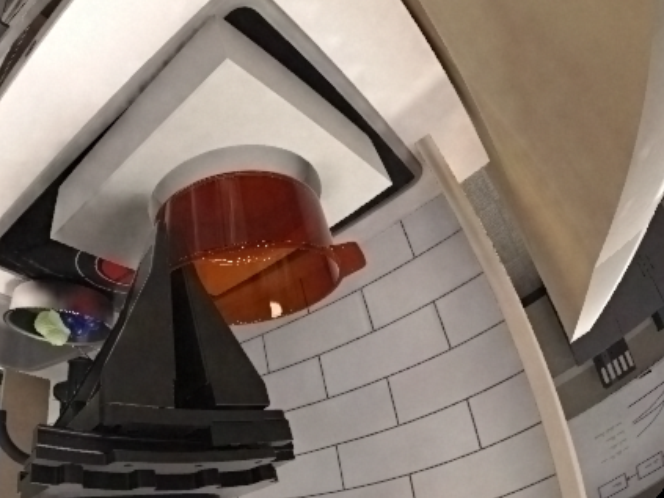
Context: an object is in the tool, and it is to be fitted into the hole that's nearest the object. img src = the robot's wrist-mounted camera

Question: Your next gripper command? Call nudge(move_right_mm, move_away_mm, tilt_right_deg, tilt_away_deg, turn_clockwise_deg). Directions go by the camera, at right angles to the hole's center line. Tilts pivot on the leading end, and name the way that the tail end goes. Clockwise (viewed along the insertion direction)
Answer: nudge(0.5, -6.5, 2, -2, 0)
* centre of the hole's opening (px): [236, 207]
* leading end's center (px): [237, 220]
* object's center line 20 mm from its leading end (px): [242, 256]
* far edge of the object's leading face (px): [244, 257]
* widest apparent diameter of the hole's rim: 175 px
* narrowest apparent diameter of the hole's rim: 106 px
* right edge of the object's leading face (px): [317, 207]
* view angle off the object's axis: 57°
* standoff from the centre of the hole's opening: 2.8 mm
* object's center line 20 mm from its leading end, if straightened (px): [243, 255]
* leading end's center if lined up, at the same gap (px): [237, 212]
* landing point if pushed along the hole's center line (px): [237, 216]
